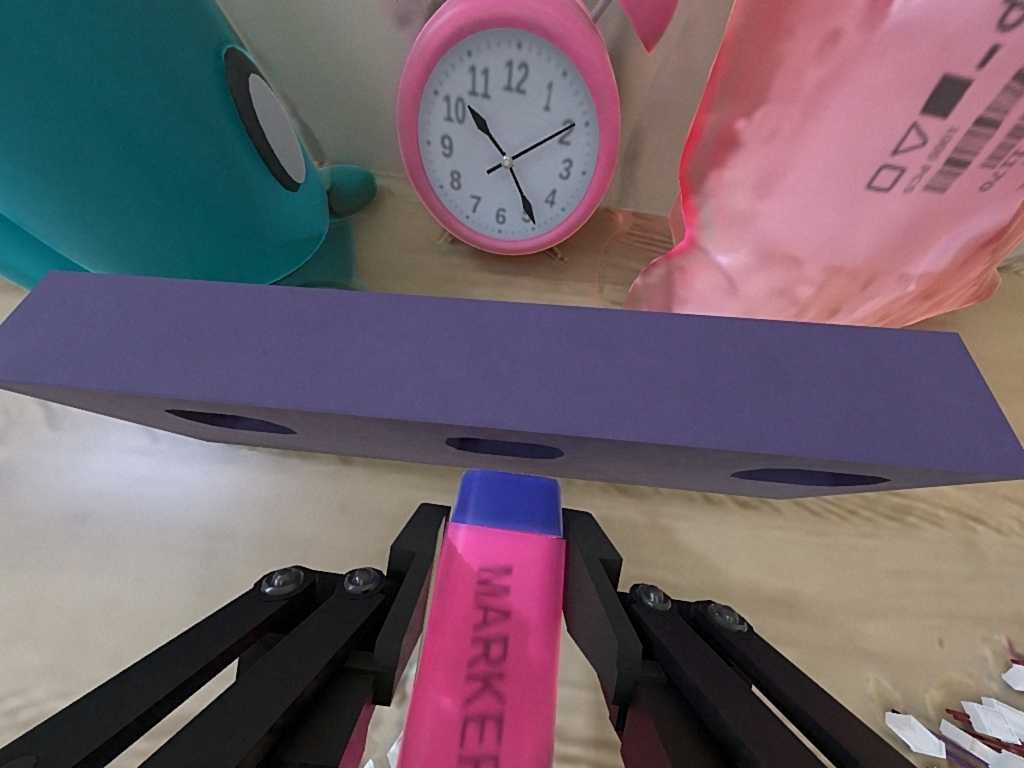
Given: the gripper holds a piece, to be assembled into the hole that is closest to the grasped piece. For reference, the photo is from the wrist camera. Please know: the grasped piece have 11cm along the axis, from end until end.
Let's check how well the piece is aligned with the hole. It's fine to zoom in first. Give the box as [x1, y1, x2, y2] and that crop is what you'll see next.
[200, 238, 730, 768]
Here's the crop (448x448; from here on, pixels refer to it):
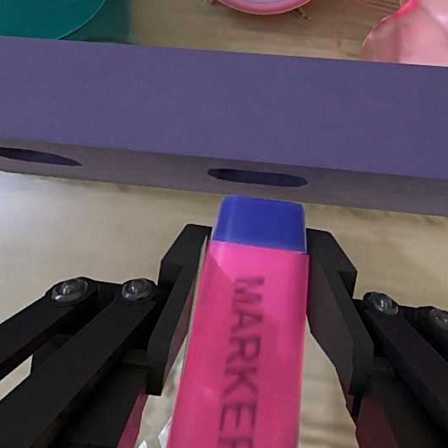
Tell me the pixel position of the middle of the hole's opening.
(257, 178)
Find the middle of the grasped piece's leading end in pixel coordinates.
(263, 203)
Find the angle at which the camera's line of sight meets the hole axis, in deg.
78 degrees
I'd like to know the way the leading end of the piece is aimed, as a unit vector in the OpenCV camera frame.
[0.11, -0.88, 0.46]
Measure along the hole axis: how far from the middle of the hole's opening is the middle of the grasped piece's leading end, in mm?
6.7 mm
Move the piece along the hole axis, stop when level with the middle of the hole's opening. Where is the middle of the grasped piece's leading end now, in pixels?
(265, 179)
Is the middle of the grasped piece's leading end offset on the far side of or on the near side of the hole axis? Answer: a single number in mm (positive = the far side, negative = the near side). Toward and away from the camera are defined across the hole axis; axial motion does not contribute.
0.0
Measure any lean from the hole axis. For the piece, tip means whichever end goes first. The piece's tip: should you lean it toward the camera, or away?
toward
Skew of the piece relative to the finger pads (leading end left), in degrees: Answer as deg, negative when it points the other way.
0
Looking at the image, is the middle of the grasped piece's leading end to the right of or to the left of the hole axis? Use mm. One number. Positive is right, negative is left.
+2.5
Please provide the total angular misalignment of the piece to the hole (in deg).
4 degrees
